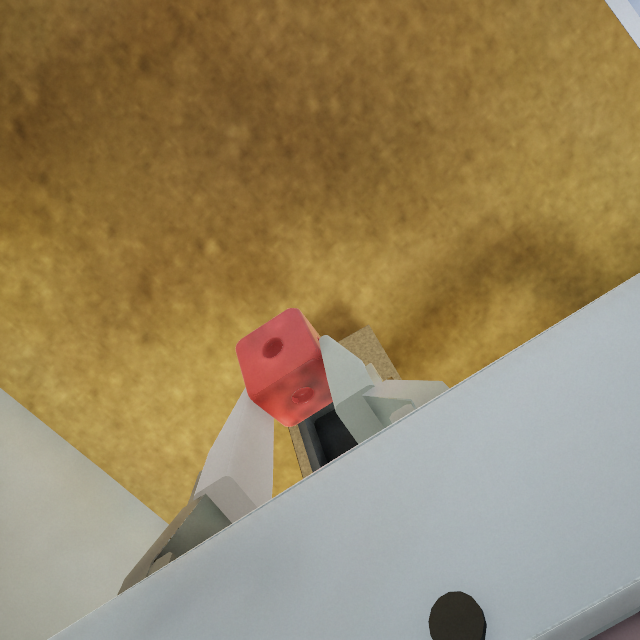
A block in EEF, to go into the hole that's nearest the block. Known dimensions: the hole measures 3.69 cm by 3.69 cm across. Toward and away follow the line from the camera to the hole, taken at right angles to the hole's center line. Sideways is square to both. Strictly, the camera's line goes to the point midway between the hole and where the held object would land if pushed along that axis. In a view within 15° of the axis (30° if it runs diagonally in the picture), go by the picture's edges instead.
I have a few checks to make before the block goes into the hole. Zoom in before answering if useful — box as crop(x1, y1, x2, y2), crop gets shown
crop(200, 330, 440, 570)
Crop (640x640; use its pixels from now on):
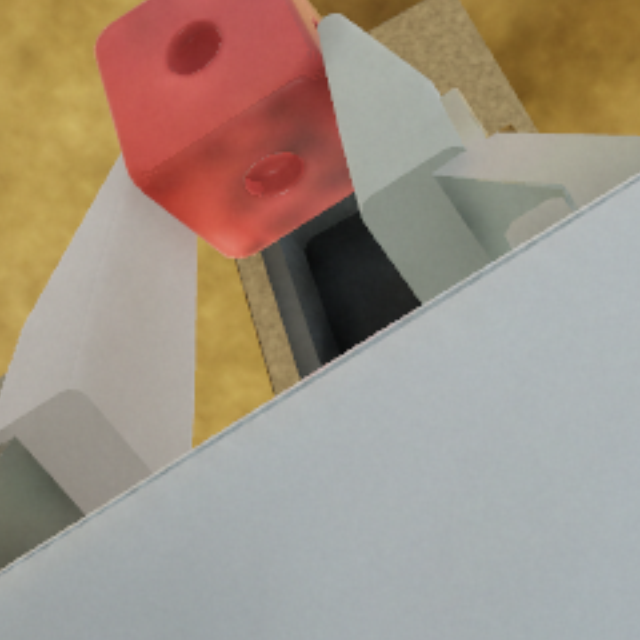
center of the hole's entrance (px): (377, 244)
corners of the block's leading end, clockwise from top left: (188, 127), (334, 34), (404, 166), (238, 270)
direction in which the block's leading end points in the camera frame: [0.42, 0.57, 0.70]
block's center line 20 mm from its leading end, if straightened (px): (236, 87)
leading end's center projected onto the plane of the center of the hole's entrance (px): (363, 228)
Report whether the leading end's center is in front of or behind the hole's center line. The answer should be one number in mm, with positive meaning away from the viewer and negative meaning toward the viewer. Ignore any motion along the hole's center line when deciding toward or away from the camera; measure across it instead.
5
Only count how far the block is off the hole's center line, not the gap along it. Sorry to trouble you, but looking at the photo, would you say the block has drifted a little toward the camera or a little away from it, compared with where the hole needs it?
away
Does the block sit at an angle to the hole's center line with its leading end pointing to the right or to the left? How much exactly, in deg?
1° right
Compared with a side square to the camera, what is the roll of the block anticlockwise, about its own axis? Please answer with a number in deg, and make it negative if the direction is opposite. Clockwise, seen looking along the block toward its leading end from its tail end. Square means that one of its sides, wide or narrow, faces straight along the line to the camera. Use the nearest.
-16
